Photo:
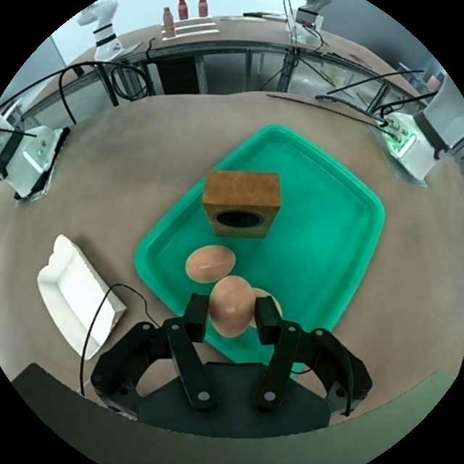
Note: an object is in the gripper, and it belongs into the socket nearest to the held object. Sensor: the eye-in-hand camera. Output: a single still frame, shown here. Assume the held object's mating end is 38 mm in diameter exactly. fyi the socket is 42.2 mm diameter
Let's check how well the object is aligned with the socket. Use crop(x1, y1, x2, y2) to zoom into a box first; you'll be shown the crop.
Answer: crop(130, 160, 360, 390)
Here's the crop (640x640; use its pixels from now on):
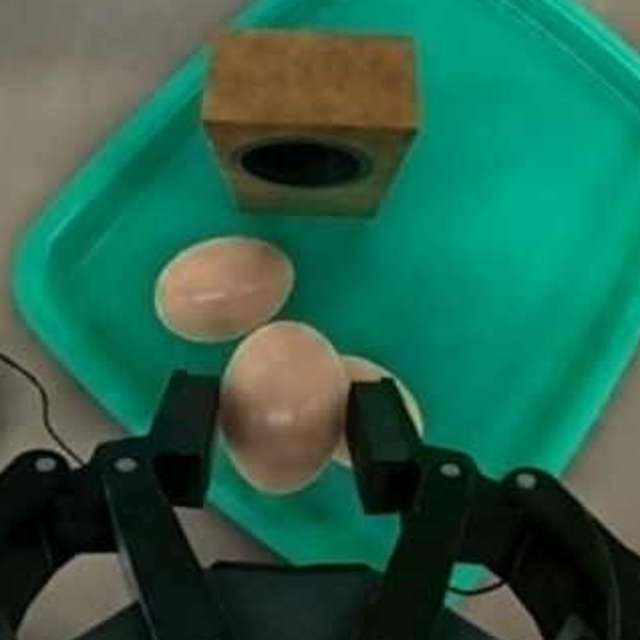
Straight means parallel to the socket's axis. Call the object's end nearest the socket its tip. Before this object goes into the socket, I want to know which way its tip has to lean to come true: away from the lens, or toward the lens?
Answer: Away from the lens
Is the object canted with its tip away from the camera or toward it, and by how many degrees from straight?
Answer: Tip toward the camera, 6°
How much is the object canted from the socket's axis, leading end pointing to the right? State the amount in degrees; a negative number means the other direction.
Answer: 1
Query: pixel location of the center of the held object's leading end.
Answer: [290, 321]
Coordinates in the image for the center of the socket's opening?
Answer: [300, 166]
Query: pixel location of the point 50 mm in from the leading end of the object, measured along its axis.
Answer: [278, 464]
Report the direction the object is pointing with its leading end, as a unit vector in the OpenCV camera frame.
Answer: [0.08, -0.98, 0.18]
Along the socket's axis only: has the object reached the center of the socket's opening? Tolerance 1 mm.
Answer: No
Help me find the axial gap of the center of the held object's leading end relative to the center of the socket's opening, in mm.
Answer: 53 mm
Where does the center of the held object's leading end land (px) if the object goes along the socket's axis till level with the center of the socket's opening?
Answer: [298, 169]
